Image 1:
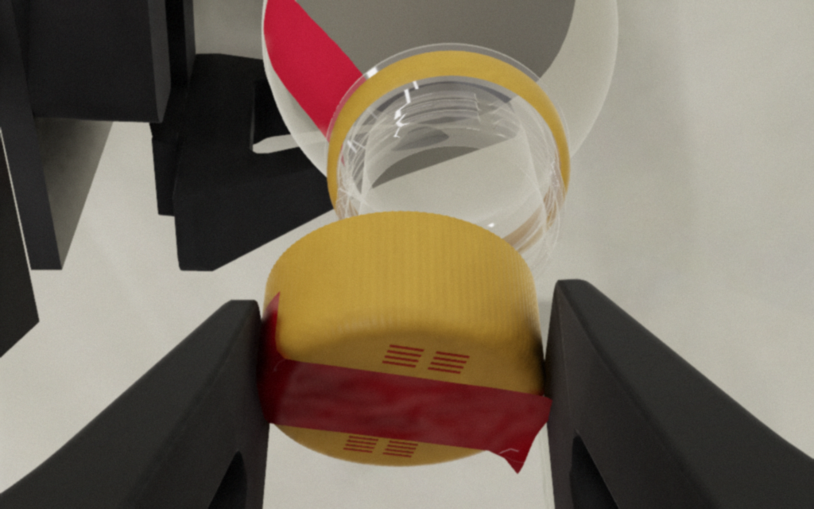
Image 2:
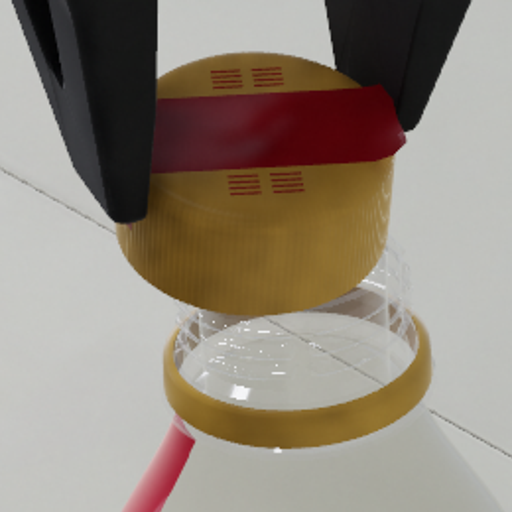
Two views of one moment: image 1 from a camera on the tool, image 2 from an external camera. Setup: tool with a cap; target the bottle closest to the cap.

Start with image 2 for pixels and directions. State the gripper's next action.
Swing the cap's rear end 6° left and 13° away from the camera, pivoting on its leading end. Move the cap 4.0 mm right and 5.9 mm away from the camera. Then guide it straight on.
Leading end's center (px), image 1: [400, 303]
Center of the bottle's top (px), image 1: [452, 231]
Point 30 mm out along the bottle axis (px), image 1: [462, 426]
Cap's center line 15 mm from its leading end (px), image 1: [401, 425]
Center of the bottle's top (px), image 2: [289, 256]
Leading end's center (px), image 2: [250, 222]
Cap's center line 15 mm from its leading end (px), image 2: [257, 113]
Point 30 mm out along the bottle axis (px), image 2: [272, 10]
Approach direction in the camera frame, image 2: [0.14, 0.81, 0.56]
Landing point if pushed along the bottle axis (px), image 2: [255, 285]
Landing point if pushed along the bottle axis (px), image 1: [402, 260]
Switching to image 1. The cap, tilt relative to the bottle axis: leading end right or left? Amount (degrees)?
Left, 1°
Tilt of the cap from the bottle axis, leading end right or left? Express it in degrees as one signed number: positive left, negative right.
1
